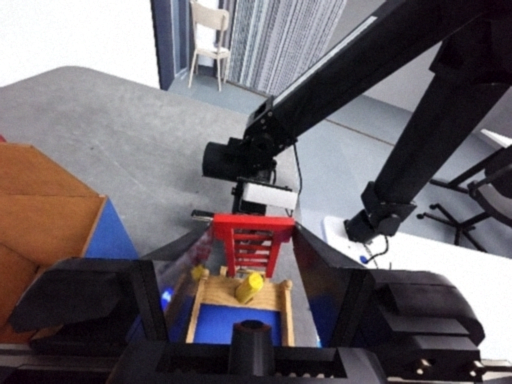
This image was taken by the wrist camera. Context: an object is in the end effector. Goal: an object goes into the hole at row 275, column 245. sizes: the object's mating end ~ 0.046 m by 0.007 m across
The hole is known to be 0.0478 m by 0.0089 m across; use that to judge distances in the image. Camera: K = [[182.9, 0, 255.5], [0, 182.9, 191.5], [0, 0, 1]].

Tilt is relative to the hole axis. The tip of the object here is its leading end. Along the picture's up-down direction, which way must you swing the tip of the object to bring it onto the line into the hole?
Upward

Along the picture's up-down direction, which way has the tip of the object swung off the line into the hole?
Downward

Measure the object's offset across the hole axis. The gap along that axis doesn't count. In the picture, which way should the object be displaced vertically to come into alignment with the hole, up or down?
Up

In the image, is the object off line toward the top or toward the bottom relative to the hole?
Toward the bottom

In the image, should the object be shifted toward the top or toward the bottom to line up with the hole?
Toward the top

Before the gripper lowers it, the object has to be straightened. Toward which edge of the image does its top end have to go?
Right

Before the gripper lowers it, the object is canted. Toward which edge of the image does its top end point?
Left

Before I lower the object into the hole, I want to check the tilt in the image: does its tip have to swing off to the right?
No
